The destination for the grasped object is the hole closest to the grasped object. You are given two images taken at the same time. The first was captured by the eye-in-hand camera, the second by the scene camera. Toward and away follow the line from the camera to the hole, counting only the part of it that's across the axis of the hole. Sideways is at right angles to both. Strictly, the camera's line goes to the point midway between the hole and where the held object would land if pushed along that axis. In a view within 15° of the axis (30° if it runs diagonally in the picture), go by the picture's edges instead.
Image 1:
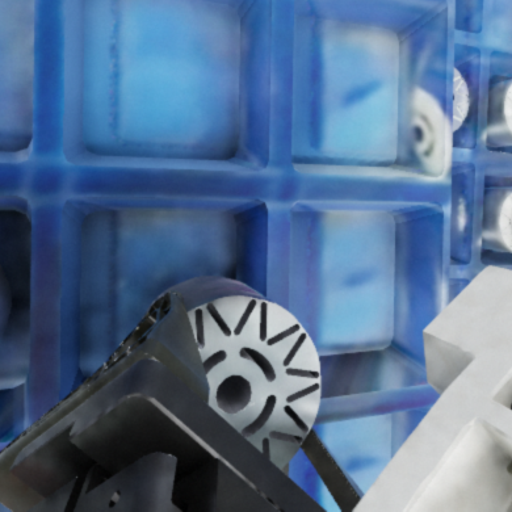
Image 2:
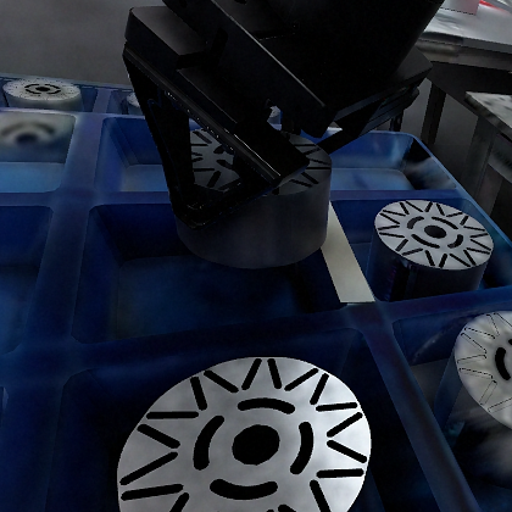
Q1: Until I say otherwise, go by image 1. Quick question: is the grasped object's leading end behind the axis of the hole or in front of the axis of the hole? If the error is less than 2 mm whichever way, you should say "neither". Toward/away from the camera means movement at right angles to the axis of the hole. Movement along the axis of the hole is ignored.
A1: Behind
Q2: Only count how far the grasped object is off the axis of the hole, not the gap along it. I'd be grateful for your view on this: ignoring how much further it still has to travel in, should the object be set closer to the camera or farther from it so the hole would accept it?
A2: closer
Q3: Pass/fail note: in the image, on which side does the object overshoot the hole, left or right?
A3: Right
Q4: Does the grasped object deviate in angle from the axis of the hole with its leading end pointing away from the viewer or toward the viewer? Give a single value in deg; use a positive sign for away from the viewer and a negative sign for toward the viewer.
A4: 1
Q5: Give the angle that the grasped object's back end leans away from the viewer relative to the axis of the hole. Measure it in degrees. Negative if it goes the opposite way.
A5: -1
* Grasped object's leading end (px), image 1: [207, 352]
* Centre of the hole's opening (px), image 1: [170, 307]
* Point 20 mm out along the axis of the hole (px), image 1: [177, 321]
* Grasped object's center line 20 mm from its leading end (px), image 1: [219, 370]
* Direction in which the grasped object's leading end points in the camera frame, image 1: [-0.25, 0.01, 0.97]
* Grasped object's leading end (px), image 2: [256, 225]
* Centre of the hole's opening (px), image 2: [216, 254]
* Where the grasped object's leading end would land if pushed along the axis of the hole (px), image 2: [256, 232]
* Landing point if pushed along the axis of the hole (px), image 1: [205, 348]
